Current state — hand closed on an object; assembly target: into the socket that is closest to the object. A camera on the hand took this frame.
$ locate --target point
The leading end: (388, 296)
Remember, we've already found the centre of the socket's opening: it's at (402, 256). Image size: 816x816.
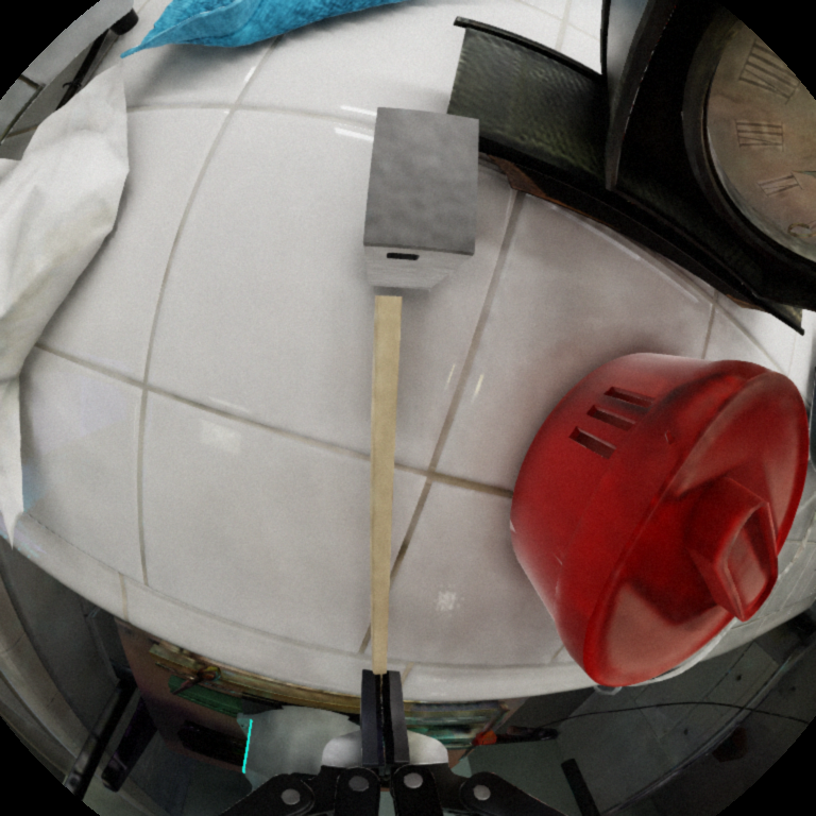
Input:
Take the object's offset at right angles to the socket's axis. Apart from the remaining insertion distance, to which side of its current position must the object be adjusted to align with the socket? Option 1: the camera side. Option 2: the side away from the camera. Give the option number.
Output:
2
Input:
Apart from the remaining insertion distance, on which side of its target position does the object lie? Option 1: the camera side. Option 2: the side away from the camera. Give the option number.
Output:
1
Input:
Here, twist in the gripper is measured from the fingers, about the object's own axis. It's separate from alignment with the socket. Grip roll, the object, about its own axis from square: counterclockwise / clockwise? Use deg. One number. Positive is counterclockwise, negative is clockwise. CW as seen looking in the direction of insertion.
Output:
-11
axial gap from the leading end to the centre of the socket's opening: 0.80 cm
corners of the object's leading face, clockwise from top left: (374, 295), (398, 296), (403, 297), (378, 296)
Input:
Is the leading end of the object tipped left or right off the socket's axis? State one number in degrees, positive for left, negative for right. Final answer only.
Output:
1
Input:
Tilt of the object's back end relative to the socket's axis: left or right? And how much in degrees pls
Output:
right, 1°
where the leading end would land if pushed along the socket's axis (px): (391, 252)
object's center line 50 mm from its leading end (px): (380, 528)
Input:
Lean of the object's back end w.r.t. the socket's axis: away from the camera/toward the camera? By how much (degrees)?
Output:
away, 7°
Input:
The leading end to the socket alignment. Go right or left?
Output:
right
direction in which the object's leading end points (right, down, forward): [0.06, -0.94, -0.33]
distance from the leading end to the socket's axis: 0.33 cm
